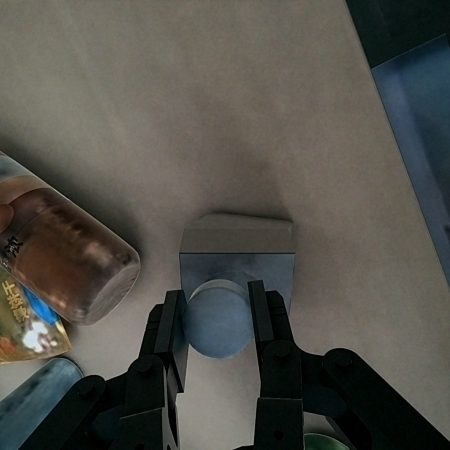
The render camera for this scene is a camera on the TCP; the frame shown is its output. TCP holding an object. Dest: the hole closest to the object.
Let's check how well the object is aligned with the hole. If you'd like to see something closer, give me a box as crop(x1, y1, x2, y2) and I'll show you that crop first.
crop(120, 220, 310, 410)
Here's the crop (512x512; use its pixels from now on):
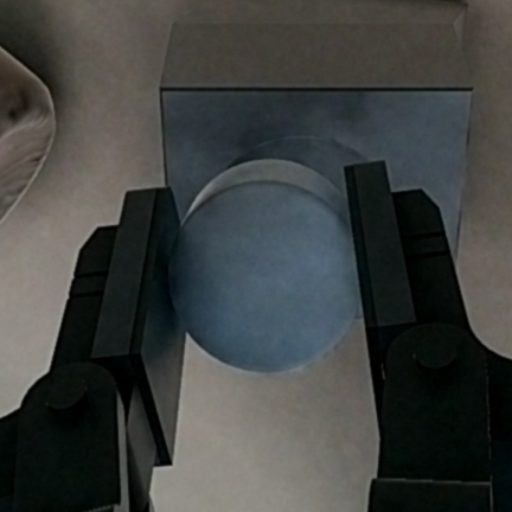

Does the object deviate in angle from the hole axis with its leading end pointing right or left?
Right

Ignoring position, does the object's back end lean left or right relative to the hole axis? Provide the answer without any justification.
Left

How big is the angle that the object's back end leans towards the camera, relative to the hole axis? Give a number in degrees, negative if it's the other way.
23

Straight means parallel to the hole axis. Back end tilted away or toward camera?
toward

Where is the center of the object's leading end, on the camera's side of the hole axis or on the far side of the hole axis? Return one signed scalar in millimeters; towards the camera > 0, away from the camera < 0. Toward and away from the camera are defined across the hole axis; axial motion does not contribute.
9.6

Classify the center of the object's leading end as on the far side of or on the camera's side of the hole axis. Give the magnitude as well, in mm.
Camera's side, 9.6 mm
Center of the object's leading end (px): (271, 245)
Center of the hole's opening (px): (300, 209)
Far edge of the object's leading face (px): (270, 332)
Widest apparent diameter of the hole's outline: 176 px
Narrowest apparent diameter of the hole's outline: 141 px
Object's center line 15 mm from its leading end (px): (265, 274)
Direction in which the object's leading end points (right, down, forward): [0.04, -0.06, 1.00]
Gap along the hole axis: 21.8 mm
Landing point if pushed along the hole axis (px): (271, 168)
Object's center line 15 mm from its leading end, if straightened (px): (270, 309)
